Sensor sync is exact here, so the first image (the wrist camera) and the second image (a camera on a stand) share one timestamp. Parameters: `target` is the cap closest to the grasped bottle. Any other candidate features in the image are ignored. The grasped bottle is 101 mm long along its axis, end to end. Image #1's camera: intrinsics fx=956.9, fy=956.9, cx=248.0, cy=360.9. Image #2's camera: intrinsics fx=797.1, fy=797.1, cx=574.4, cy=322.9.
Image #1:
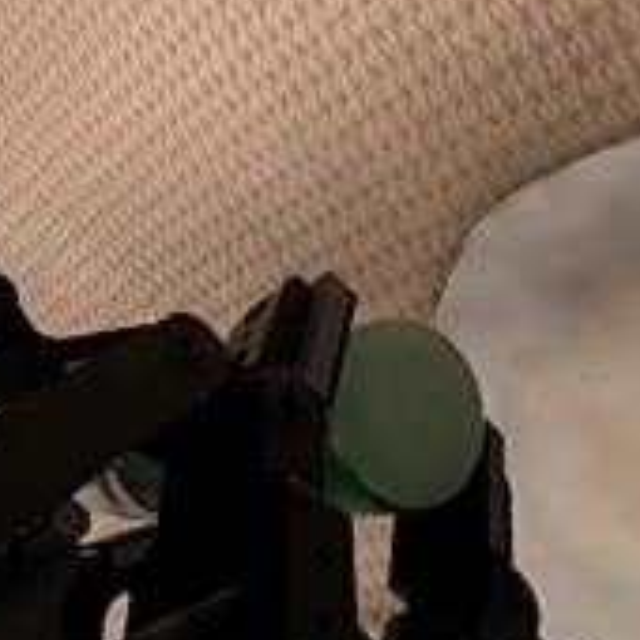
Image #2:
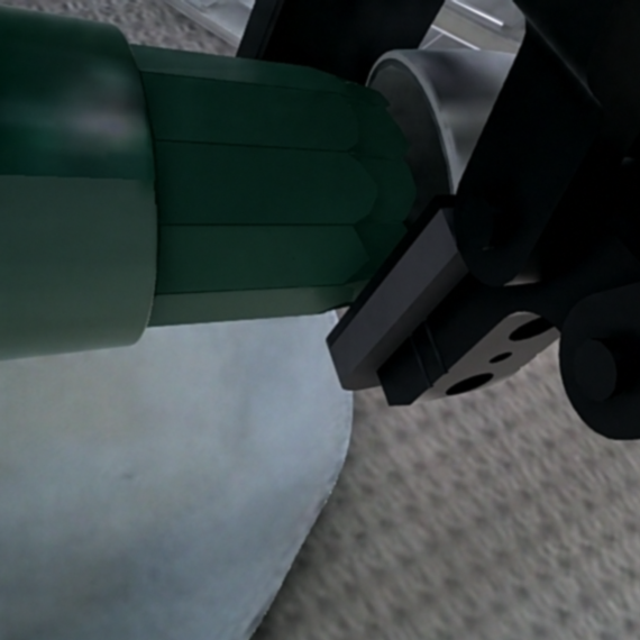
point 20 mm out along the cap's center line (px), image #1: (208, 436)
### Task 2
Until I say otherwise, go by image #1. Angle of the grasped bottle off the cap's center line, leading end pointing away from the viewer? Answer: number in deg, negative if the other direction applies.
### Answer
12
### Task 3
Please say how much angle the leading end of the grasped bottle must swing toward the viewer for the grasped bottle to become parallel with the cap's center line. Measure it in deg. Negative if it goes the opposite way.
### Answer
12
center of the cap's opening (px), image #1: (163, 447)
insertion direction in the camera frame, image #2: [0.84, -0.21, 0.50]
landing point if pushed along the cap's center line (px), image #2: (404, 190)
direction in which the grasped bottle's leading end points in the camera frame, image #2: [0.76, -0.08, 0.64]
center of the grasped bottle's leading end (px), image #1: (176, 444)
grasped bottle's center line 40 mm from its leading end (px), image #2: (30, 187)
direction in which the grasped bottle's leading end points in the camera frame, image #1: [-0.49, 0.13, 0.86]
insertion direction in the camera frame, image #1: [-0.64, 0.20, 0.74]
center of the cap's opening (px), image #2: (404, 189)
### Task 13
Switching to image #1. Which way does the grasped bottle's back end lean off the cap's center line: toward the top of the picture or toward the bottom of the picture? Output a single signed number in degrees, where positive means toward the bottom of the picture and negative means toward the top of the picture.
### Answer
3
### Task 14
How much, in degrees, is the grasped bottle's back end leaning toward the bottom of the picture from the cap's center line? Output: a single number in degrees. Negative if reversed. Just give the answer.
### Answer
3
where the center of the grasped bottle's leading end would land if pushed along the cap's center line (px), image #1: (164, 447)
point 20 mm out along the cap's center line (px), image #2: (262, 208)
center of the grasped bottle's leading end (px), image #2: (366, 195)
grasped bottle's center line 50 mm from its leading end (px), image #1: (271, 432)
